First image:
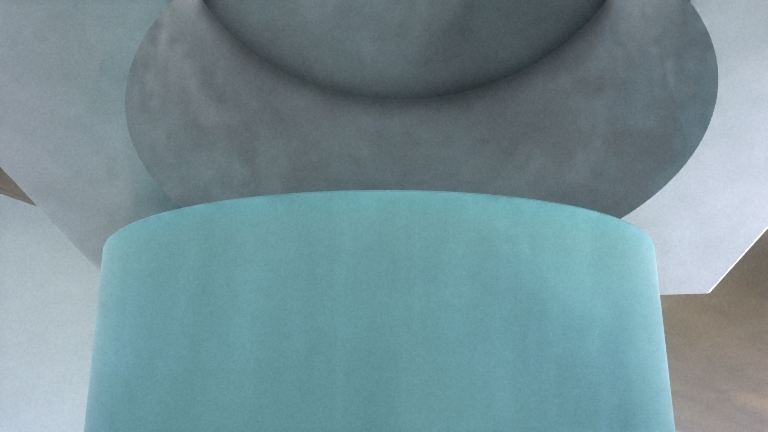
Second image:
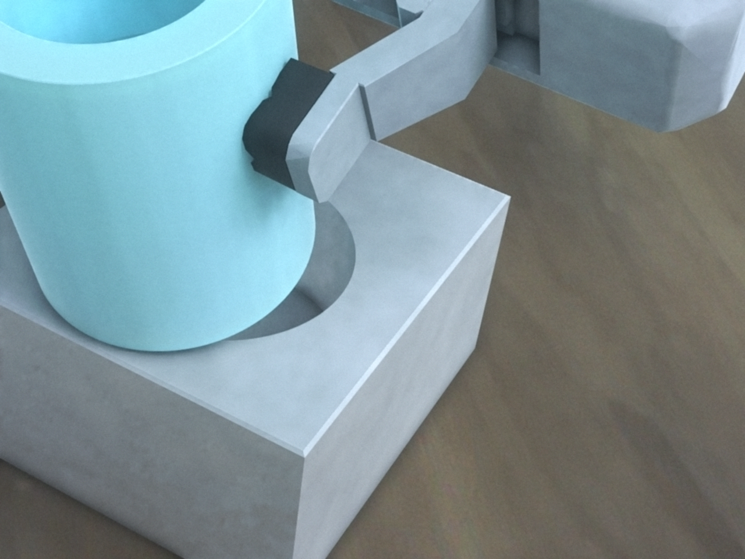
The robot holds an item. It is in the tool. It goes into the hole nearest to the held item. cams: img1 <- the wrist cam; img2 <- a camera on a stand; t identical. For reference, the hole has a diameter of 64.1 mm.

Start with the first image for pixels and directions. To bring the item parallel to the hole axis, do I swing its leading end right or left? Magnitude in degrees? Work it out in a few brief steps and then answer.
Leading end at [379, 266]
10 mm back along its center line: [379, 348]
If it were straight, that would be at [380, 343]
The difference has a component of 1.4 px left
At about 8.47 px/mm, that's 1.4 / 8.47 = 0.2 mm
Its rear end leans asin(0.2 / 10) = 1° that way, so its leading end points right
=> left, 1°
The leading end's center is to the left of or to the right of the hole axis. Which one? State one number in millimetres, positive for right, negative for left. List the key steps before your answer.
Leading end at [379, 266], hole at [417, 155]
Gap along the axis ≈ 8.6 mm
Pushed straight in, it lands at [378, 206]
Its miss has a component of 40.2 px left
Scale that way ≈ 8.15 px/mm
Offset = 40.2 / 8.15 = 4.9 mm
=> -4.9
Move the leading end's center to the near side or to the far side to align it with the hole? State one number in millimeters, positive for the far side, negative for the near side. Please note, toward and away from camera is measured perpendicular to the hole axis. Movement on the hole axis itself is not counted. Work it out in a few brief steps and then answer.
The first image: leading end at [379, 266], hole at [417, 155]
The second image: leading end at [174, 233], hole at [220, 244]
Let g be the gap along the axis, d the offset away from the first image's camera, and s the offset to the right in the first image
s ≈ -4.9 mm
In the first image it looks 13.4 mm out along the axis: 0.82 g + 0.58 d + 0.02 s = 13.4
In the second image it looks 2.0 mm out along the axis: 0.76 g - 0.55 d - 0.35 s = 2.0
Solving: g = 8.5 mm, d = 11.2 mm
=> -11.2
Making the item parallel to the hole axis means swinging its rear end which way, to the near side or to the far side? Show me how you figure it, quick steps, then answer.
If it were straight, the item would be seen about 64° from end-on
It's seen about 79° from end-on
Its rear end leans 79 - 64 = 15° to the far side, so its leading end points to the near side
=> near side
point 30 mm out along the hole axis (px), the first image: [430, 418]
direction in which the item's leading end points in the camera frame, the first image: [-0.01, -0.96, 0.26]
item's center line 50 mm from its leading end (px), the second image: [134, 74]
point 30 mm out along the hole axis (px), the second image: [224, 140]
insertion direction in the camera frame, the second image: [-0.11, 0.74, 0.66]
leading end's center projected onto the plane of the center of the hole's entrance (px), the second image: [174, 261]
